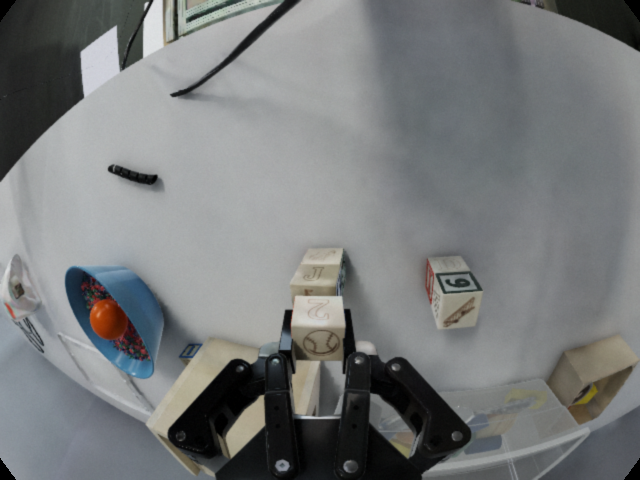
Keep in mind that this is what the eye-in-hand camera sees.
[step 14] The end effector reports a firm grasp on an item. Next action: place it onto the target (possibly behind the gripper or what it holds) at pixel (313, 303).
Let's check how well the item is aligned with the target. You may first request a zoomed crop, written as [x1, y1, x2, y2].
[250, 240, 360, 350]
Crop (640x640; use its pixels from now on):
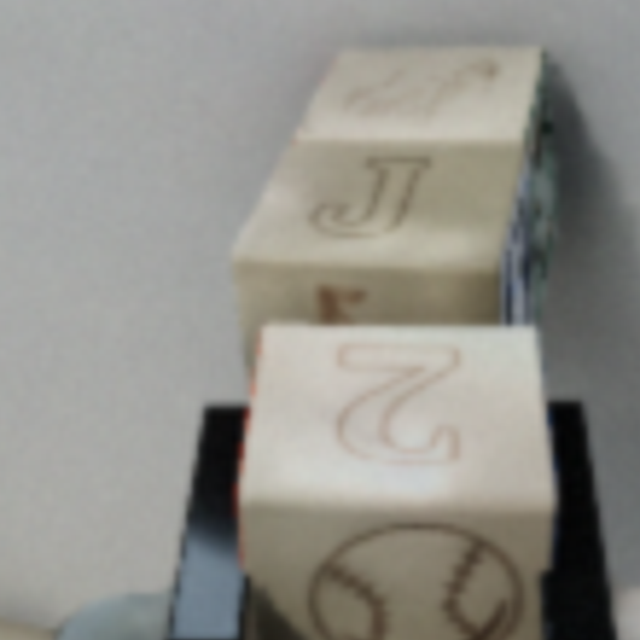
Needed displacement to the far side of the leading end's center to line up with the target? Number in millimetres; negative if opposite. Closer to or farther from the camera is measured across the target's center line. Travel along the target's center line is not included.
-3.3
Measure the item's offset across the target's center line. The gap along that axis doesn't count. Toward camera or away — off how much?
3.3 mm away from the camera.
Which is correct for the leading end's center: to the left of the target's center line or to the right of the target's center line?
right
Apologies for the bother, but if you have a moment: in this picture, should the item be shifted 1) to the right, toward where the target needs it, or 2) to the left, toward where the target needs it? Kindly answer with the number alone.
2
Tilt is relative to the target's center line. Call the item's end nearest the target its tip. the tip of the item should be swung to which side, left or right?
right
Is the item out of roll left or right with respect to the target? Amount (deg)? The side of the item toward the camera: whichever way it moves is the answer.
right, 5°
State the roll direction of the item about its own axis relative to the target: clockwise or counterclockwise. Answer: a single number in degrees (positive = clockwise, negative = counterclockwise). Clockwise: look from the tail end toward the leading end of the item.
+5
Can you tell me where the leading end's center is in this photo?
(399, 427)
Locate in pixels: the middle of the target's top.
(371, 369)
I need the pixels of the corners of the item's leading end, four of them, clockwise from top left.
(261, 317), (538, 321), (524, 524), (271, 521)
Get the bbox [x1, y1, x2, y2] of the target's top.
[226, 253, 509, 476]
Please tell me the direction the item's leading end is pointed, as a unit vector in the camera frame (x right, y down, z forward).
[0.00, -0.38, 0.93]
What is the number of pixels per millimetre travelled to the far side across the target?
6.8
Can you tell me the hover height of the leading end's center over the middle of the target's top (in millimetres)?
4.7 mm
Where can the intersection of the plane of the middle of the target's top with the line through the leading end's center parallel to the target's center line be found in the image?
(406, 403)
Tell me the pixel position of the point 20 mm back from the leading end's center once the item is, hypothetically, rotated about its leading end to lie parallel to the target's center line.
(364, 540)
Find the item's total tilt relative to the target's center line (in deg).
10°
